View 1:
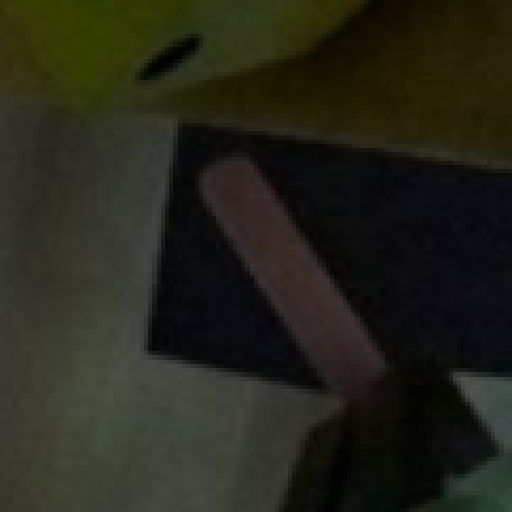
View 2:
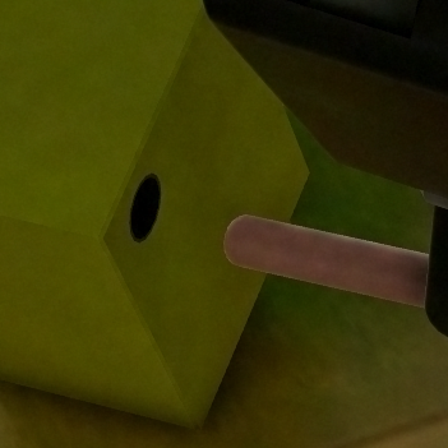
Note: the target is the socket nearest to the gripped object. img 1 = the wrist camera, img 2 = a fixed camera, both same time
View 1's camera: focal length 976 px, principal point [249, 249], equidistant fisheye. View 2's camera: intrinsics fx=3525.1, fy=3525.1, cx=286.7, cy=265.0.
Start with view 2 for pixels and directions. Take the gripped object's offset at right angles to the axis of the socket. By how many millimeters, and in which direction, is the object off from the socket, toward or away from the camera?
1.6 mm toward the camera

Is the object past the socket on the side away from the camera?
No

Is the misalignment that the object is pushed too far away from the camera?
No

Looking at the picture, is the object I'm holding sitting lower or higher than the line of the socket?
lower
